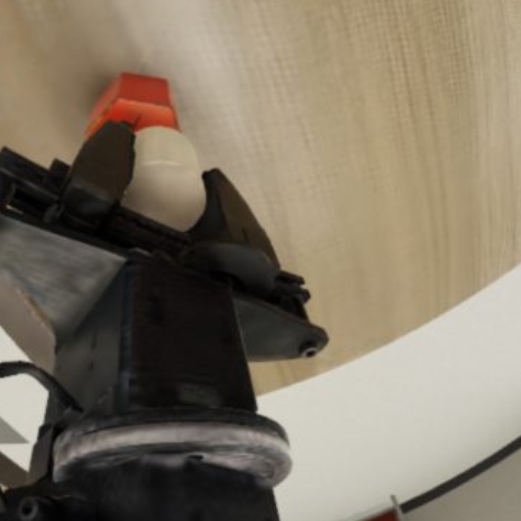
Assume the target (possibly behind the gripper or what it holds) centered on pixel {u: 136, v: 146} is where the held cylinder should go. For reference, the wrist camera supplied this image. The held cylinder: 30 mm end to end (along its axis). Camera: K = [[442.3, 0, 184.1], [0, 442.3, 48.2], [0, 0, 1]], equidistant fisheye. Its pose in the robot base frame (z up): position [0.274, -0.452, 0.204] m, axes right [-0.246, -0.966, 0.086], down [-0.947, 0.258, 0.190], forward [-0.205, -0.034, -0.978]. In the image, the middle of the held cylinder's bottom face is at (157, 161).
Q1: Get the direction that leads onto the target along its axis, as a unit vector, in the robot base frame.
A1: [0.00, 0.00, -1.00]
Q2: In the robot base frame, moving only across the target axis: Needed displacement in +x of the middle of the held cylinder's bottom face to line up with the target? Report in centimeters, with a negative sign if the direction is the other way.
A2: 0.41
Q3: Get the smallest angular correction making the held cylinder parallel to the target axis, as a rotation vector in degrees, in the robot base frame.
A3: [0, 0, 0]
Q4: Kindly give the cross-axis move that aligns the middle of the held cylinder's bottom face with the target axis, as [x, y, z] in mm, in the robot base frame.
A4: [4.1, 7.4, 0.0]
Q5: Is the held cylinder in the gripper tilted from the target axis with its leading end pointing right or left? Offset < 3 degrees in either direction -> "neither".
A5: neither
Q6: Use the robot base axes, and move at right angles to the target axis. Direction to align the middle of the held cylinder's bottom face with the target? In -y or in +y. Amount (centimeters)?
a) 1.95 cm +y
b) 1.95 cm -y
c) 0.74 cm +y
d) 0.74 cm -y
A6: c
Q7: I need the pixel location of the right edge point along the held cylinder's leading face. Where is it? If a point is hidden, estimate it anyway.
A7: (196, 160)
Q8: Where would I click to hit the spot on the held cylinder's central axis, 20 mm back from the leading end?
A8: (159, 187)
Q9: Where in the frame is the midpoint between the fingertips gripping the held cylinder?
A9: (158, 171)
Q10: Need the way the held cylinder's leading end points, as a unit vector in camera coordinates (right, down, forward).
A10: [-0.09, -0.20, 0.98]
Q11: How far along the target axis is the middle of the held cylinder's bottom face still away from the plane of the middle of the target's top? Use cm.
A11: 1.02 cm
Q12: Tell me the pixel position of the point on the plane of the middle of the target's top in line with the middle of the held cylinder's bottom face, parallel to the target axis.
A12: (156, 150)
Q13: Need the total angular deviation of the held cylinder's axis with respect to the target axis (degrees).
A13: 0.5
